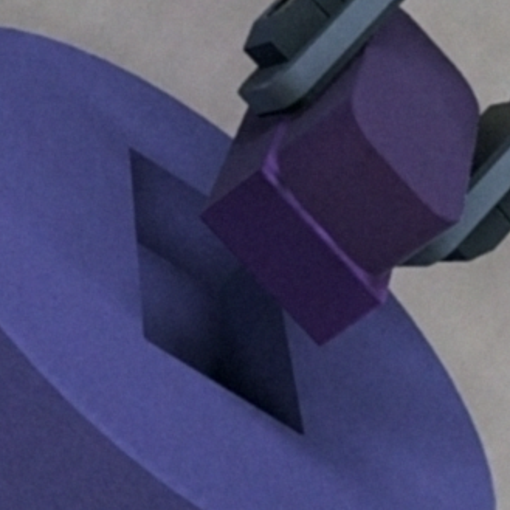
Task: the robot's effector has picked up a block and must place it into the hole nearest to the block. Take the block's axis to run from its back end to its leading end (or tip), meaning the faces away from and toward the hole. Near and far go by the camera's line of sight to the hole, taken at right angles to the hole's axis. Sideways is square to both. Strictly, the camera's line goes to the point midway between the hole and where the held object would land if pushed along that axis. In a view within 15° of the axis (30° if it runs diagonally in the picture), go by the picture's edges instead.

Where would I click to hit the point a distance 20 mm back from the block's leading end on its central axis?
[369, 142]

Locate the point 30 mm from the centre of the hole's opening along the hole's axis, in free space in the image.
[312, 171]

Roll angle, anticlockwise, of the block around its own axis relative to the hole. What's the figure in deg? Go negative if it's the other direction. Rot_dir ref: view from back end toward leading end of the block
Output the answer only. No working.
-14

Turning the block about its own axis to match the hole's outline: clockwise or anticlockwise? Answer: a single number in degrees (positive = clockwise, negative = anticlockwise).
-14

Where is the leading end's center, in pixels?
[287, 203]

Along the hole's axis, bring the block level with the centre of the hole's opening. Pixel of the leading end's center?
[208, 290]

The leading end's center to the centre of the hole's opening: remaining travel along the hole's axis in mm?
23 mm

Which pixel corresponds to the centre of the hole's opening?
[211, 282]

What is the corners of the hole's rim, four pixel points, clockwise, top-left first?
[129, 145], [268, 235], [305, 437], [142, 339]

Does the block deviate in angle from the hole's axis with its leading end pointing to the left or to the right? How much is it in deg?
10° left

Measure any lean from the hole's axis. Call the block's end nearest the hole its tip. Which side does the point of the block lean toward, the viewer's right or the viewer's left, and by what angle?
The viewer's left, 10°

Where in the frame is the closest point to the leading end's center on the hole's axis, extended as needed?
[289, 196]

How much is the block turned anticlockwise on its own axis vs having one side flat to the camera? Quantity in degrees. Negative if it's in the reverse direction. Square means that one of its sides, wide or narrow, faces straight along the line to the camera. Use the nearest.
+15

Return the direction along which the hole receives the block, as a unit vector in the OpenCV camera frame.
[-0.61, 0.71, 0.36]

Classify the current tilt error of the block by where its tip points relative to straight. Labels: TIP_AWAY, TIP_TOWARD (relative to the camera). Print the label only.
TIP_AWAY

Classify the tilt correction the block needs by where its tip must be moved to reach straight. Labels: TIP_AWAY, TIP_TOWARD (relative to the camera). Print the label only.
TIP_TOWARD

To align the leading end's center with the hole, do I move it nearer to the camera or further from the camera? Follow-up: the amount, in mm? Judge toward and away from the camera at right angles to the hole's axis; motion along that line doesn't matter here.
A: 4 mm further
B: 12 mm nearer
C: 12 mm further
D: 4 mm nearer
A

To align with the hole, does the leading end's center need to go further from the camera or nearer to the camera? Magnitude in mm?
4 mm further
